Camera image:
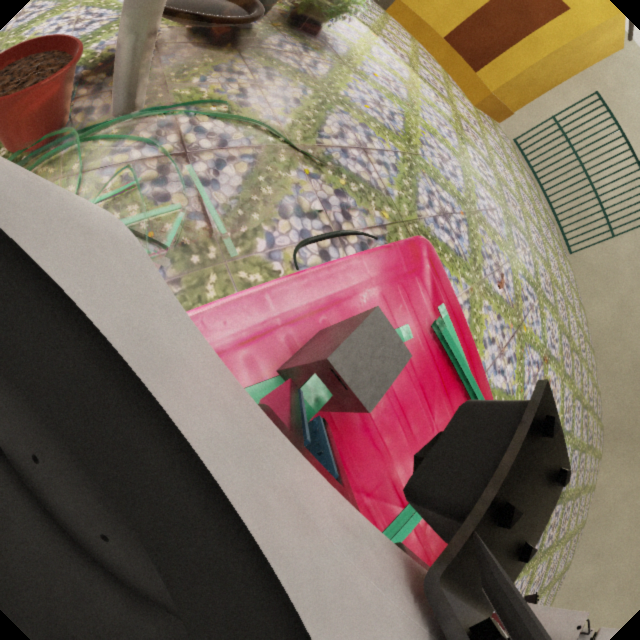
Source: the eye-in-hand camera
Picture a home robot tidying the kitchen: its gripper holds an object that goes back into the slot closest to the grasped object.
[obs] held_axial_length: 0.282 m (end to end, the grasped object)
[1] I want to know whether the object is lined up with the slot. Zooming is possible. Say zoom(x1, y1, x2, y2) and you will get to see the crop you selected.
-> zoom(310, 320, 410, 420)
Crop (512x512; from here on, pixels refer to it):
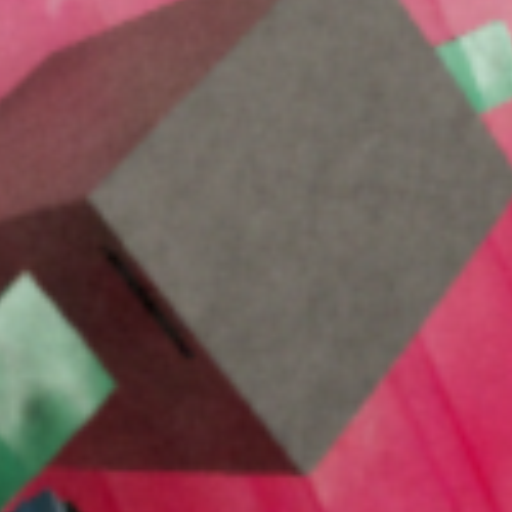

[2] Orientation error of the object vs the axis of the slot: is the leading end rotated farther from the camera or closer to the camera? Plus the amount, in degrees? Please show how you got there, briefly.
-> Leading end at (69,329)
10 mm back along its center line: (10,395)
If it were straight, that would be at (6,396)
The difference has a component of 2.5 px closer to the camera
At about 3.6 px/mm, that's 2.5 / 3.6 = 0.7 mm
Its tail end leans asin(0.7 / 10) = 4° that way, so its leading end points farther from the camera
Final answer: 4° farther

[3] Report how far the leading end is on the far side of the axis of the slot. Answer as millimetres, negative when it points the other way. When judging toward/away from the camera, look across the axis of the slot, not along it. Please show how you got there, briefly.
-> Leading end at (69,329), slot at (147,301)
Gap along the axis ≈ 9.4 mm
Pushed straight in, it lands at (125,270)
Its miss has a component of 8.6 px closer to the camera
Scale that way ≈ 4.35 px/mm
Offset = 8.6 / 4.35 = 2.0 mm
Final answer: -2.0

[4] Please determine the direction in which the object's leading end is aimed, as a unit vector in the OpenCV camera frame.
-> [0.59, -0.54, 0.60]

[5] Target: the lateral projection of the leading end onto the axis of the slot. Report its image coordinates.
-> (92,361)
